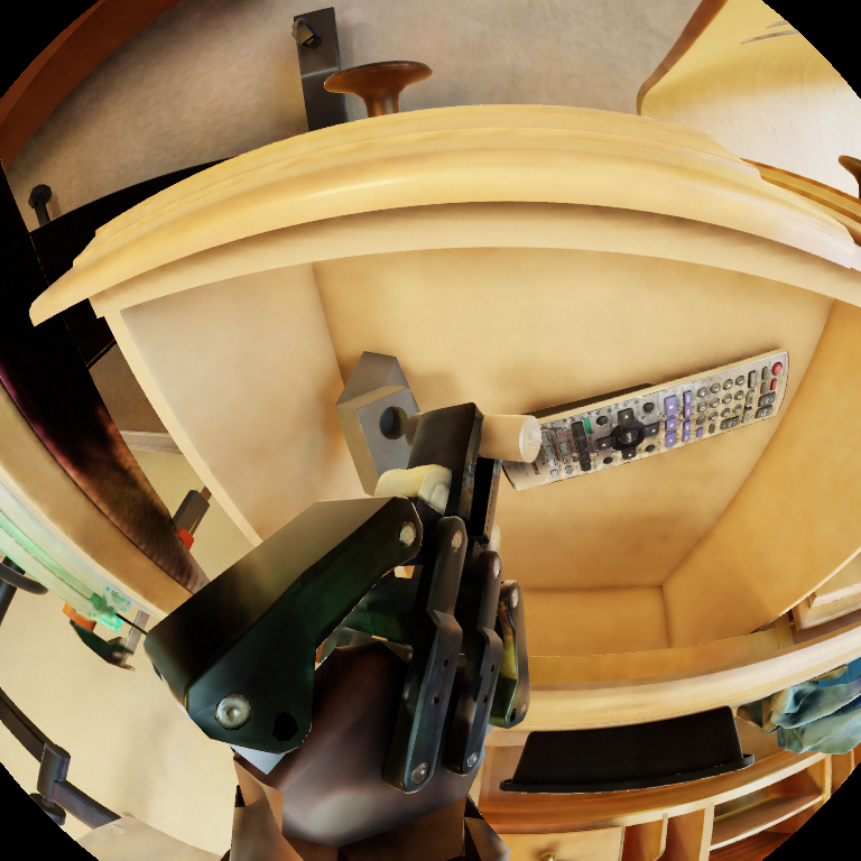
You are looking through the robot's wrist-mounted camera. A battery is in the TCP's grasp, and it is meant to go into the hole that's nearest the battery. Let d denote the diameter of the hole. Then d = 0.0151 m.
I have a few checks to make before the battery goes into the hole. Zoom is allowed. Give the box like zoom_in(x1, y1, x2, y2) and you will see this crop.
zoom_in(280, 310, 560, 590)
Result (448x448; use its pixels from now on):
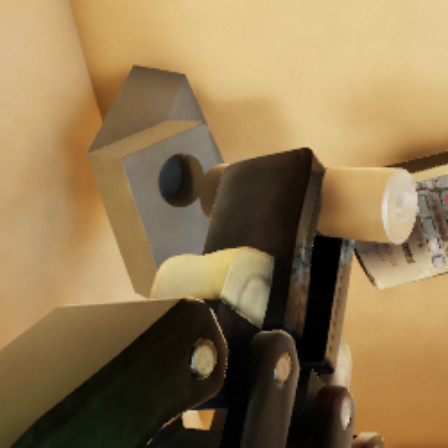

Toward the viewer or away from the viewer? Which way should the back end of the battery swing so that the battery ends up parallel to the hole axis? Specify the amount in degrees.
Toward, 8°

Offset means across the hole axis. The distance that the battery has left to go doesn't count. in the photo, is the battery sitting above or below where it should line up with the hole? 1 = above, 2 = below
2

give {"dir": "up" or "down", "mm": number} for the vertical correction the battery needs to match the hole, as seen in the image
{"dir": "up", "mm": 2}

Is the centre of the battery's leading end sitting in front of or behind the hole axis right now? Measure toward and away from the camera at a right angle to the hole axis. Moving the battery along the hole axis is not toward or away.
In front

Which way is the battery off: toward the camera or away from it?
Toward the camera, 6 mm.

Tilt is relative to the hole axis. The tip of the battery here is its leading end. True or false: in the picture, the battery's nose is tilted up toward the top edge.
False
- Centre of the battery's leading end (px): [220, 194]
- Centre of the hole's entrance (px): [181, 180]
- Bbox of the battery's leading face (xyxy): [198, 164, 240, 223]
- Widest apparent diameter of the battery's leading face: 60 px
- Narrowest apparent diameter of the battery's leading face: 42 px
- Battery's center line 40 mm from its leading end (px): [366, 204]
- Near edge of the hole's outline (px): [158, 175]
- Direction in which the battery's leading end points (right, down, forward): [-0.73, -0.05, 0.68]
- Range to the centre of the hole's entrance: 16.8 cm
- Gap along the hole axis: 27 mm
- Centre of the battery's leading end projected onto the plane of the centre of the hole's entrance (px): [162, 182]
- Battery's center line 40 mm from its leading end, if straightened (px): [346, 218]
